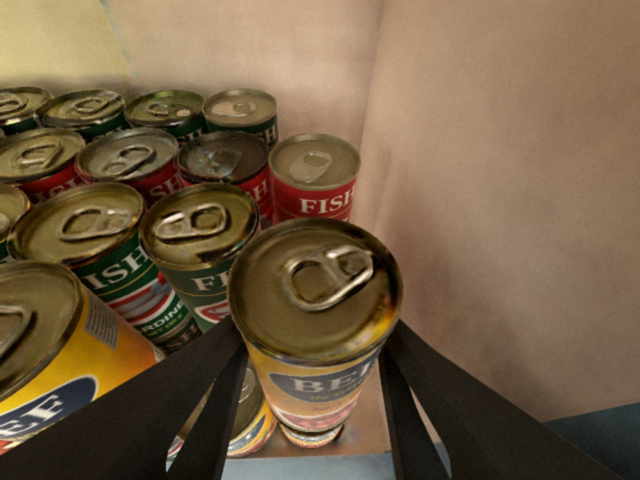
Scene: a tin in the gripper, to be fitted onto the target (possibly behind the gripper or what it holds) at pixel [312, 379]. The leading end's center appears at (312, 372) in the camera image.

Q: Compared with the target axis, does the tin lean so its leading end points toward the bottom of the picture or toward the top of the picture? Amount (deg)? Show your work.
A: Leading end at (312, 372)
50 mm back along its center line: (314, 329)
If it were straight, that would be at (314, 336)
The difference has a component of 7.0 px toward the top of the picture
At about 2.48 px/mm, that's 7.0 / 2.48 = 2.8 mm
Its tail end leans asin(2.8 / 50) = 3° that way, so its leading end points toward the bottom of the picture
Final answer: 3 degrees down
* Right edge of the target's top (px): (359, 380)
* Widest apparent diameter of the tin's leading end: 107 px
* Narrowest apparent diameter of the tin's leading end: 100 px
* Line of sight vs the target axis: 14 degrees
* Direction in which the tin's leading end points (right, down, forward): [-0.03, 0.68, 0.73]
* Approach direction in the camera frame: [-0.03, 0.64, 0.77]
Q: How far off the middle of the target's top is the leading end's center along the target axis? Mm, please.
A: Unclear from nearly end-on: roughly 1 to 20 mm. A side view would help.
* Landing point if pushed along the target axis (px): (312, 379)
